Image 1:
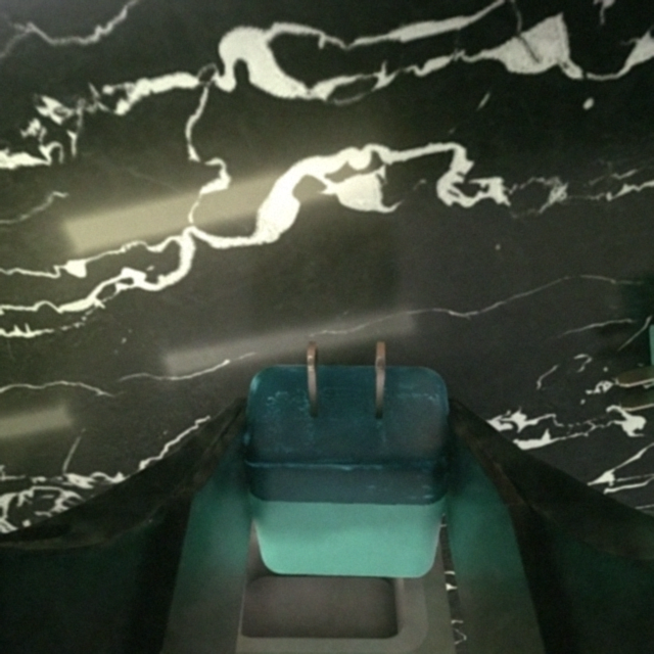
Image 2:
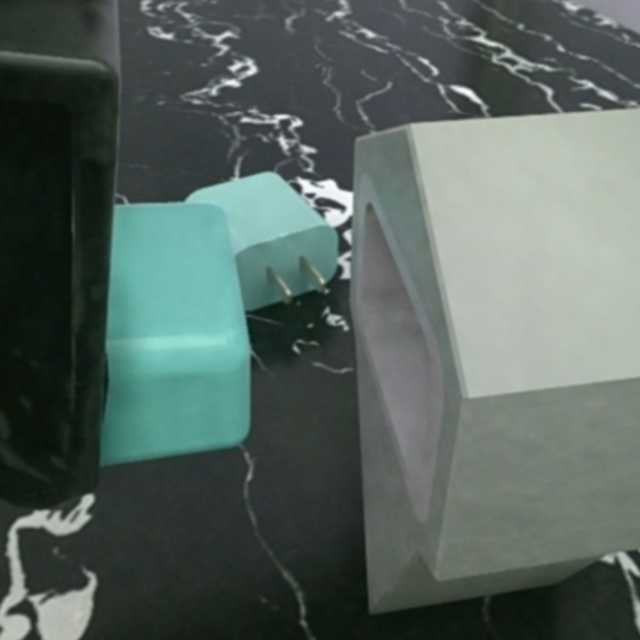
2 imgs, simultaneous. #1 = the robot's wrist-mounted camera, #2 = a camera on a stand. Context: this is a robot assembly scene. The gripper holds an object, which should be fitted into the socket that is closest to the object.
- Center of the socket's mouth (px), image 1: [319, 581]
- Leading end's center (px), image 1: [348, 531]
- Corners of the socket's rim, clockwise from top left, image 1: [241, 531], [398, 532], [408, 638], [228, 637]
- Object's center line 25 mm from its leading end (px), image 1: [347, 469]
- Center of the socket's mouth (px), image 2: [390, 335]
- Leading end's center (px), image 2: [238, 316]
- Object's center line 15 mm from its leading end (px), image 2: [148, 324]
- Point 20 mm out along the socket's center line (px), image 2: [273, 348]
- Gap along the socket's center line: 25.1 mm
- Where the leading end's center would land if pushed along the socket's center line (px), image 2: [381, 302]
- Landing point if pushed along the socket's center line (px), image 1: [346, 587]
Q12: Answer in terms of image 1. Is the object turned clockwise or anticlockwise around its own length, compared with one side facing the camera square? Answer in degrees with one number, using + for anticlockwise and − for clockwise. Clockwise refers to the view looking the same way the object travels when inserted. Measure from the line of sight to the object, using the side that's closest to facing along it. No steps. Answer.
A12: -1.8
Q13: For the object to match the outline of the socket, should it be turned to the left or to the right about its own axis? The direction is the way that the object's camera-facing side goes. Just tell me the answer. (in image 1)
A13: Right
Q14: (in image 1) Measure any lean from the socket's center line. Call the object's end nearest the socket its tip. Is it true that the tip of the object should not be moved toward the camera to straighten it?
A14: No
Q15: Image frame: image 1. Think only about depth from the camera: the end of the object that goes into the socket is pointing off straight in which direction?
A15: Away from the camera
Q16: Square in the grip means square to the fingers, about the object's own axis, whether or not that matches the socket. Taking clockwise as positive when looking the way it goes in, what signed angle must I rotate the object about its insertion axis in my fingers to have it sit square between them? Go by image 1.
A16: -1.7°
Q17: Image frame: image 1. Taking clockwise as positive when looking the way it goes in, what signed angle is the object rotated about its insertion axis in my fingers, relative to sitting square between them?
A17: 1.7°
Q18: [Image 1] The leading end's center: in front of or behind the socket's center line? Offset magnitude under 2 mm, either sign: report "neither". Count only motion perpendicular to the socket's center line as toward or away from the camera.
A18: neither
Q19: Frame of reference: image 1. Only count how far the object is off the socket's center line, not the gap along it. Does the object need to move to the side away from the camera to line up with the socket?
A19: Yes
